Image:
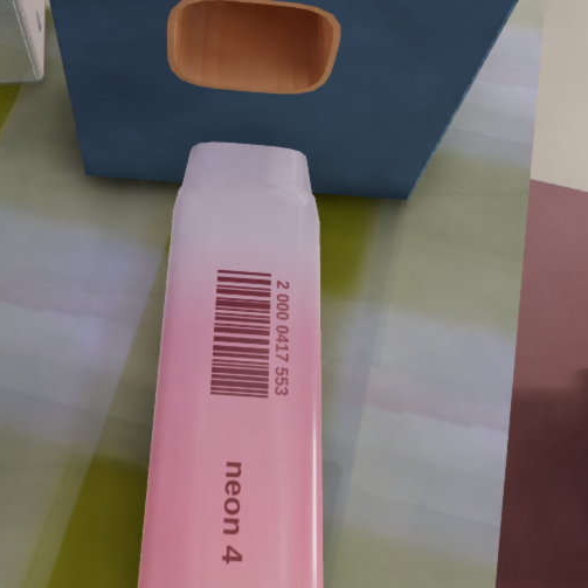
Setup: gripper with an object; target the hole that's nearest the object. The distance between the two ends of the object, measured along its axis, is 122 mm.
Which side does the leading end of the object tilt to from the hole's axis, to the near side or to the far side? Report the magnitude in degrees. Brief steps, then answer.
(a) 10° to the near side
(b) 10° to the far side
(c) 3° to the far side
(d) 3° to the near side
If it were straight, the object would be seen about 49° from end-on
It's seen about 52° from end-on
Its rear end leans 52 - 49 = 3° to the far side, so its leading end points to the near side
Answer: d
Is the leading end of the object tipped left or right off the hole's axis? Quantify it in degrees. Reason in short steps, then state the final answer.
Leading end at (247, 163)
50 mm back along its center line: (236, 430)
If it were straight, that would be at (239, 426)
The difference has a component of 3.1 px left
At about 6.53 px/mm, that's 3.1 / 6.53 = 0.5 mm
Its rear end leans asin(0.5 / 50) = 1° that way, so its leading end points right
Answer: right, 1°
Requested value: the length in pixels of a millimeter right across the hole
5.0
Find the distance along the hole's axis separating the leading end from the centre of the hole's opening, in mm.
28.7 mm
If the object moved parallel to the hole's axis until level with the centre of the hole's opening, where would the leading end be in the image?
(251, 47)
